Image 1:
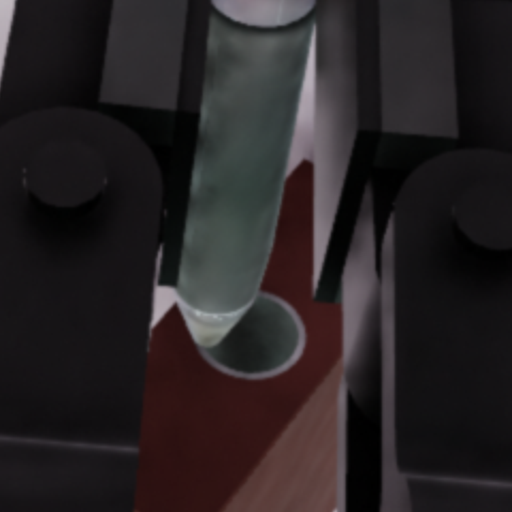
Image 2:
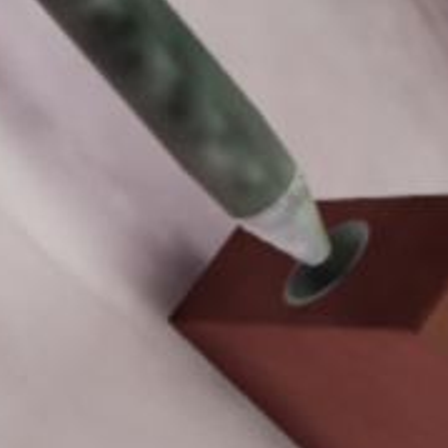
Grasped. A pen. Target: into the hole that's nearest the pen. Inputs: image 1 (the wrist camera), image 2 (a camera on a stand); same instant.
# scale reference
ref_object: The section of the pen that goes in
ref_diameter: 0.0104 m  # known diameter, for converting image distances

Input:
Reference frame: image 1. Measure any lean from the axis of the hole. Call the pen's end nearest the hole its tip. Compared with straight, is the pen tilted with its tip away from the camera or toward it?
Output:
It's tilted with its tip away from the camera.
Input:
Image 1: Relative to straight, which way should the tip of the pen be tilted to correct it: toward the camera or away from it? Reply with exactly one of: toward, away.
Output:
toward
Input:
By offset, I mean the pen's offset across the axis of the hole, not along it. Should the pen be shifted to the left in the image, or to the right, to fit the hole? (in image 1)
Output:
It should be shifted to the right.
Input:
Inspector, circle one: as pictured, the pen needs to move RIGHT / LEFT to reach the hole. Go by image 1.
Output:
Right
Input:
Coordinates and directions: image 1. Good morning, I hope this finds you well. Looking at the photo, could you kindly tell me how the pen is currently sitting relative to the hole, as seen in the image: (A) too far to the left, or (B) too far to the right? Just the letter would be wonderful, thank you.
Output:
A
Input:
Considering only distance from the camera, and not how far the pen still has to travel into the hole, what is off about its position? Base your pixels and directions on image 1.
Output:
It is too close to the camera
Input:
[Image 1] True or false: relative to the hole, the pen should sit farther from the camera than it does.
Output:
True
